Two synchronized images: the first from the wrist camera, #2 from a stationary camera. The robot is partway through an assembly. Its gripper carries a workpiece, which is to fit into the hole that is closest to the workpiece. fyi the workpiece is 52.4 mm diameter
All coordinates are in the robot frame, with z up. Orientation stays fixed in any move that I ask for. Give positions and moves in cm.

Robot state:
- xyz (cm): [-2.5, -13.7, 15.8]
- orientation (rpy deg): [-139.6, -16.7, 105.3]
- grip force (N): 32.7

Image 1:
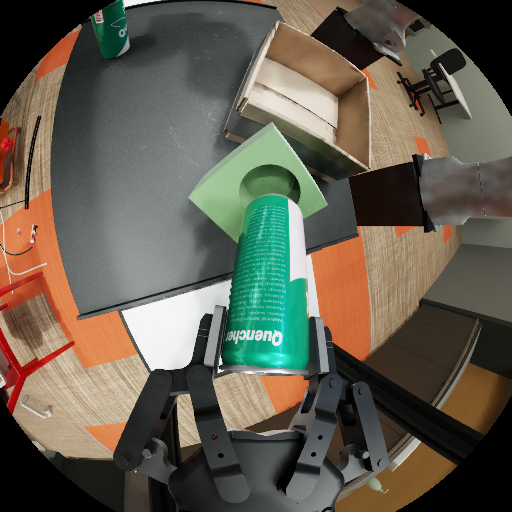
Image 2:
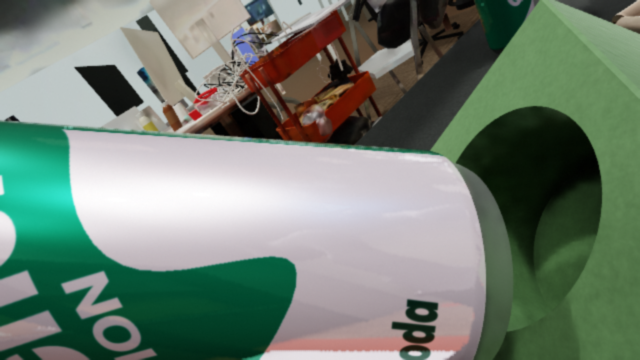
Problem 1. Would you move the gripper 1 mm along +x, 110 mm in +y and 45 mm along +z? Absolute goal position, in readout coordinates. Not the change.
[-2.4, -2.7, 20.3]
